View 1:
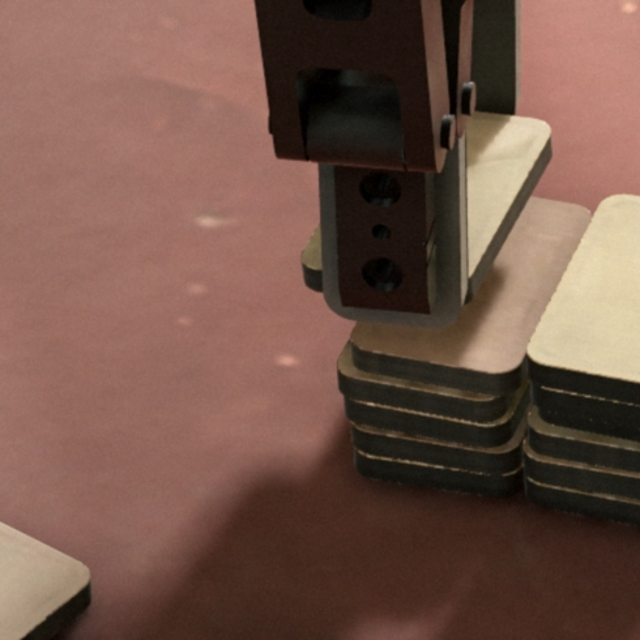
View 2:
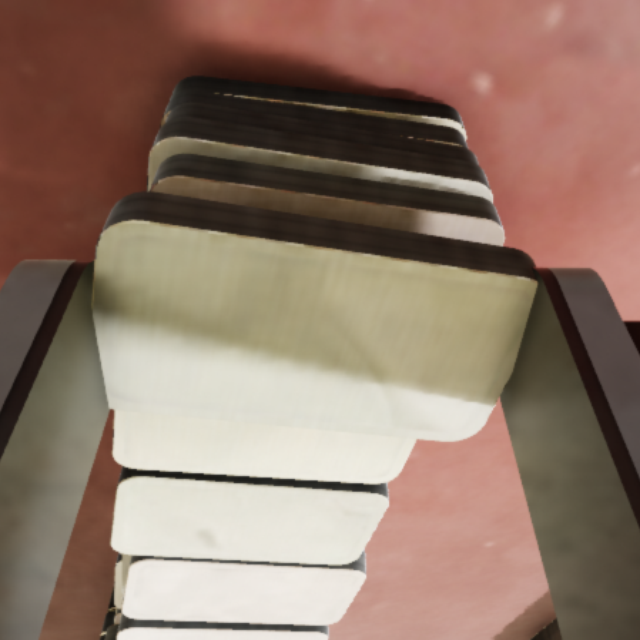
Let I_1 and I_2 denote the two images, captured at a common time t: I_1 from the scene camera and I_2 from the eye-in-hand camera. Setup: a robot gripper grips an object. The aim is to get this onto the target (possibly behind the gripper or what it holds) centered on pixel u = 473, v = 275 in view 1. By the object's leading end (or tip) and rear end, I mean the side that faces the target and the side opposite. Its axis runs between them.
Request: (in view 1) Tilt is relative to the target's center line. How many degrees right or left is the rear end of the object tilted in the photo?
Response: 4° left.
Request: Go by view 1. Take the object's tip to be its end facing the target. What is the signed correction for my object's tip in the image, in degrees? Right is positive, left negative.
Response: -4°
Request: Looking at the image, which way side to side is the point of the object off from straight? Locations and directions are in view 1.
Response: Right
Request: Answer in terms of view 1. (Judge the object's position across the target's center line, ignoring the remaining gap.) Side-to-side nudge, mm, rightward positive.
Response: 7 mm
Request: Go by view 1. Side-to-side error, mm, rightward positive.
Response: -7 mm
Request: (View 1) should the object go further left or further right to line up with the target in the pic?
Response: further right
